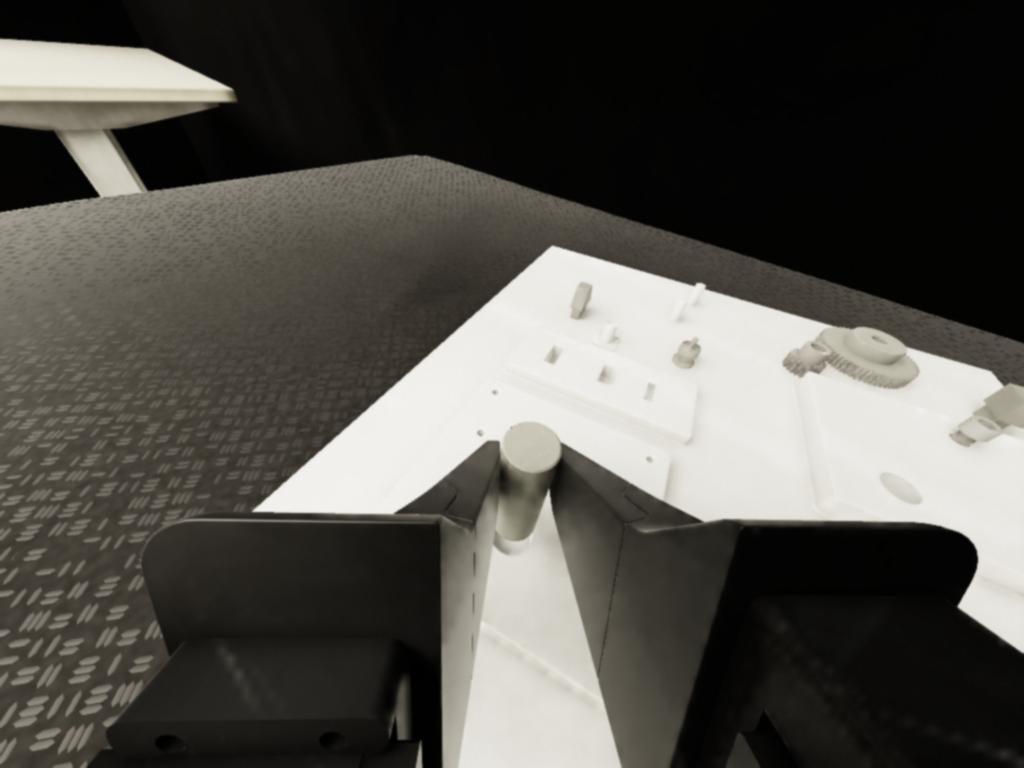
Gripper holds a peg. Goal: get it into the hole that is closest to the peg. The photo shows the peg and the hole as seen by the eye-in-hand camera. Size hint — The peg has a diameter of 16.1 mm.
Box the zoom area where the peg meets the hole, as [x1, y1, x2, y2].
[410, 420, 580, 590]
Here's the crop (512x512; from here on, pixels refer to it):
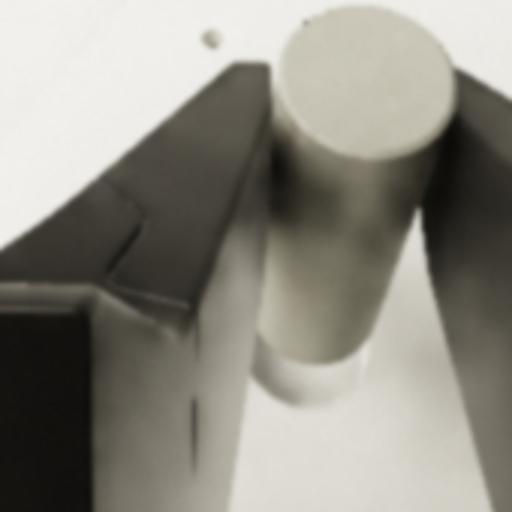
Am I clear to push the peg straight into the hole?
No. Shift the peg 2 mm farther from the camera. Then slide it straight in.
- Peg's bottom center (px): [314, 299]
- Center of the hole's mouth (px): [306, 340]
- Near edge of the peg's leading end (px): [299, 365]
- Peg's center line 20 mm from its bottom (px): [331, 225]
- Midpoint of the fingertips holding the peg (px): [330, 111]
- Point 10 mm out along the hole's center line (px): [312, 310]
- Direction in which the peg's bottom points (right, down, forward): [-0.09, 0.69, 0.72]
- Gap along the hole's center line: 18 mm
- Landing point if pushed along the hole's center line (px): [302, 355]
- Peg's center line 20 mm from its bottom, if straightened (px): [330, 222]
